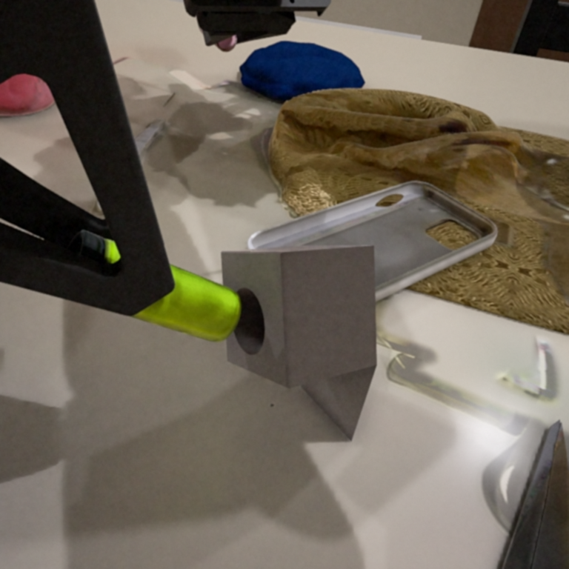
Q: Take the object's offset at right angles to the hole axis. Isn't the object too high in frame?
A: Yes

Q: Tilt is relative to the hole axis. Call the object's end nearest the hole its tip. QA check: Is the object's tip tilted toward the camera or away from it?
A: The tip is tilted 9.0° away from the camera.

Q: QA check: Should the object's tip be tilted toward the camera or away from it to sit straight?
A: The tip should be tilted 9.0° toward the camera.

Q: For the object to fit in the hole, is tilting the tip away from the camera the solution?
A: No

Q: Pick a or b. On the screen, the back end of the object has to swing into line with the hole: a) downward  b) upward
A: a

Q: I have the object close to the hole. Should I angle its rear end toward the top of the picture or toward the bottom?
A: Bottom

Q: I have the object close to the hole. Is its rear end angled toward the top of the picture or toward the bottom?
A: Top
